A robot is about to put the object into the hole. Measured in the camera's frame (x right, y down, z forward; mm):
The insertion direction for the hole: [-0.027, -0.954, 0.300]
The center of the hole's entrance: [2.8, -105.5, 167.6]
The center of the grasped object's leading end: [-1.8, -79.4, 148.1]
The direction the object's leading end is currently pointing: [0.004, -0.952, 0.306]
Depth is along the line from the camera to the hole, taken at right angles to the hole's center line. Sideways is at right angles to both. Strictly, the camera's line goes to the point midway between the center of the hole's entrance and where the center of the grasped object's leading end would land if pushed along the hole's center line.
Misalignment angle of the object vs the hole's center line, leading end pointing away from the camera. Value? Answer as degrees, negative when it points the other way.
+0.4

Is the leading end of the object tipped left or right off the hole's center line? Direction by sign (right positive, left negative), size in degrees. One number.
+1.8

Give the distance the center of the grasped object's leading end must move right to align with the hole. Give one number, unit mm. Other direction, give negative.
+5.0

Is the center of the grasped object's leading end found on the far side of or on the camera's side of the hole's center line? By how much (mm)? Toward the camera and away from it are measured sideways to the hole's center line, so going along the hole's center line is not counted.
10.9 mm to the camera's side
